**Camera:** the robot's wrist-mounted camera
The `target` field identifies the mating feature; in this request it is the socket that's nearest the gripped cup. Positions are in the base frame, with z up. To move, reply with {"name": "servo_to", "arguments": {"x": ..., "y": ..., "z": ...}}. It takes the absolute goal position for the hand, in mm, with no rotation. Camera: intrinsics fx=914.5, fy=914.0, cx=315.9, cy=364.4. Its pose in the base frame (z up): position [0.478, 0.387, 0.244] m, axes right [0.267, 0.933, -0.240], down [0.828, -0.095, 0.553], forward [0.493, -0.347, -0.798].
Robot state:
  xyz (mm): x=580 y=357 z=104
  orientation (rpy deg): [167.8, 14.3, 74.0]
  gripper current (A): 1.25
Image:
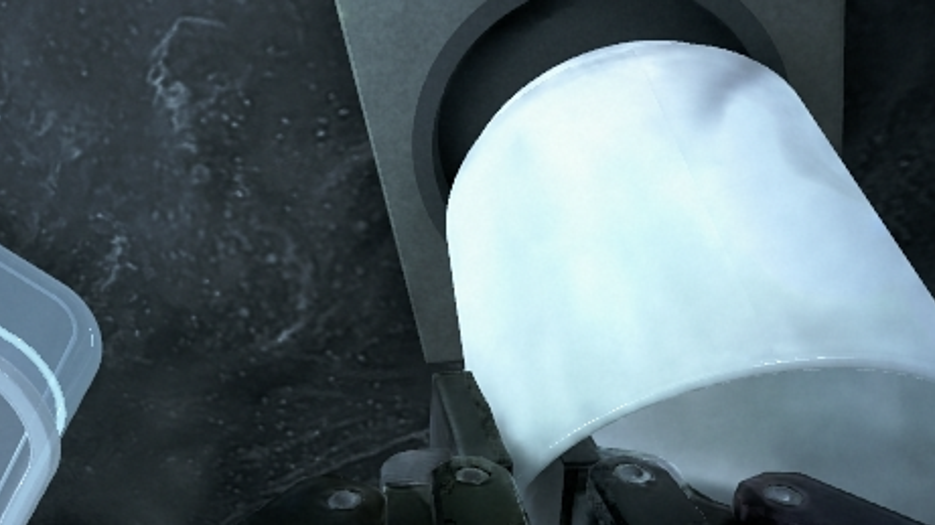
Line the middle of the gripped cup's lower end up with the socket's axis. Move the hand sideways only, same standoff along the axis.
{"name": "servo_to", "arguments": {"x": 580, "y": 353, "z": 104}}
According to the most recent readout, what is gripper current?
1.25 A
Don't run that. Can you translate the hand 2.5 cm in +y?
{"name": "servo_to", "arguments": {"x": 580, "y": 382, "z": 104}}
